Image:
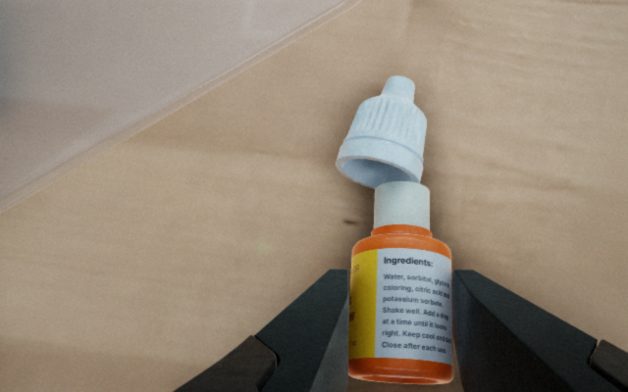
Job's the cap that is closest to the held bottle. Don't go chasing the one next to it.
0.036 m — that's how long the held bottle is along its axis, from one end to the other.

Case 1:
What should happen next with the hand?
Tilt the held bottle's rear end 12.0° to the left and 3.1° away from the viewer, pivoting on its leading end. Shift the held bottle 6 mm to the left and 1 mm toward the viewer. Then slide it straight in.
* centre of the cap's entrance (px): (376, 175)
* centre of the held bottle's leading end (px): (401, 191)
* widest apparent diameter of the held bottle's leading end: 55 px
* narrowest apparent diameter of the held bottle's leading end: 20 px
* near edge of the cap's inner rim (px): (379, 161)
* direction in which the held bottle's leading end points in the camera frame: [0.07, -0.93, 0.36]
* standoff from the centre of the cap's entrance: 2 mm
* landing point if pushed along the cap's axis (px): (403, 183)
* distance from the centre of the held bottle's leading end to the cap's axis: 6 mm
